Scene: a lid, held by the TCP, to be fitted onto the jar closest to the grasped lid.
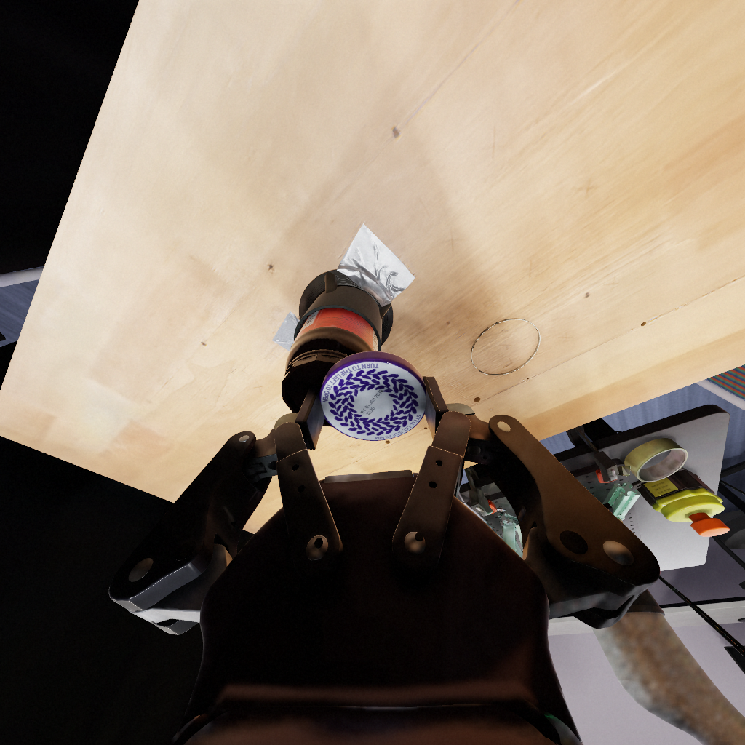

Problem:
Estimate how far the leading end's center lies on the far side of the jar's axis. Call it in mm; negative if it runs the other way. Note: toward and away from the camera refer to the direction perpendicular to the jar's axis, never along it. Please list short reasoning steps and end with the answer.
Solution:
Leading end at (373, 395), jar at (325, 397)
Gap along the axis ≈ 4.9 mm
Pushed straight on, it lands at (373, 390)
Its miss has a component of 13.4 px toward the camera
Scale that way ≈ 1.13 px/mm
Offset = 13.4 / 1.13 = 11.9 mm
=> -11.9
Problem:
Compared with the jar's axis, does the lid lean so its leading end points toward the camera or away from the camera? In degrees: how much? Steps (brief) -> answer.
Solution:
If it were straight, the lid would be seen about 41° from end-on
It's seen about 40° from end-on
Its rear end leans 41 - 40 = 1° toward the camera, so its leading end points away from the camera
=> Away, 1°
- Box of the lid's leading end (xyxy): [322, 350, 425, 430]
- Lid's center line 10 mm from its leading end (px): (373, 406)
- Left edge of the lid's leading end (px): (321, 388)
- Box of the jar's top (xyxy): [281, 360, 369, 426]
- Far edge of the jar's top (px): (323, 426)
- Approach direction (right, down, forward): [0.01, -0.59, 0.81]
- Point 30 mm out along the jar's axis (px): (316, 432)
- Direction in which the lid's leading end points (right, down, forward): [0.01, -0.57, 0.82]
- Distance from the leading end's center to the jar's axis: 33.0 mm
